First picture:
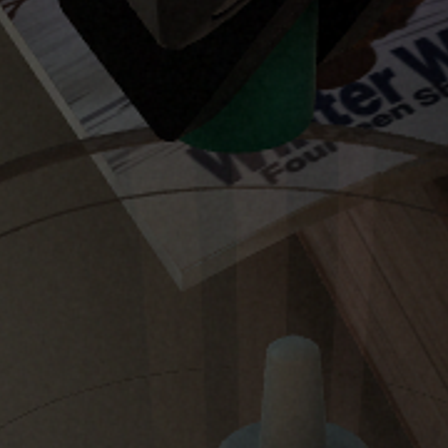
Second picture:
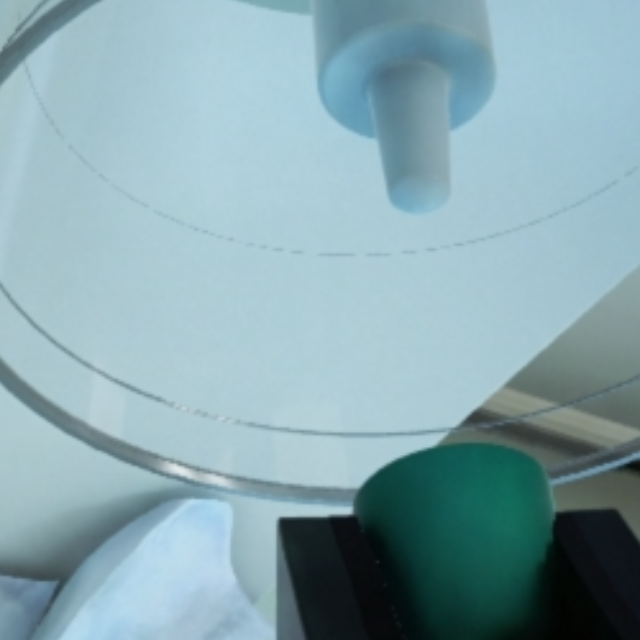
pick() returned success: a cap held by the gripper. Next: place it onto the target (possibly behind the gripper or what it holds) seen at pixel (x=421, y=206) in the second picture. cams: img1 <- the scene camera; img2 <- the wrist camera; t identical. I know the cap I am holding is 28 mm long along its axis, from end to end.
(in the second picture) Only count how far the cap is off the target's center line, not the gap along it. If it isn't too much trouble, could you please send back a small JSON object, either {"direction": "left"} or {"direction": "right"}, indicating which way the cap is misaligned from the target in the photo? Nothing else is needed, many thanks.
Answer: {"direction": "left"}
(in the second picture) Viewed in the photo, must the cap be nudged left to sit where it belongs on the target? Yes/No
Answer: No
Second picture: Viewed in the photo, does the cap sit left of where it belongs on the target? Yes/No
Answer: Yes
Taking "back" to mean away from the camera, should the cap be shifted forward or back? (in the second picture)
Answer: forward
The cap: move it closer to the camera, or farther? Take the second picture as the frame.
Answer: Closer
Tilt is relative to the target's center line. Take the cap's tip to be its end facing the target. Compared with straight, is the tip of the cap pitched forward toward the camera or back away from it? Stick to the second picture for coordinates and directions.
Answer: The tip is pitched forward toward the camera.
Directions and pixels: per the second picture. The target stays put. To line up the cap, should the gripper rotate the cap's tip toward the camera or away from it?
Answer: Rotate the tip 2° away from the camera.
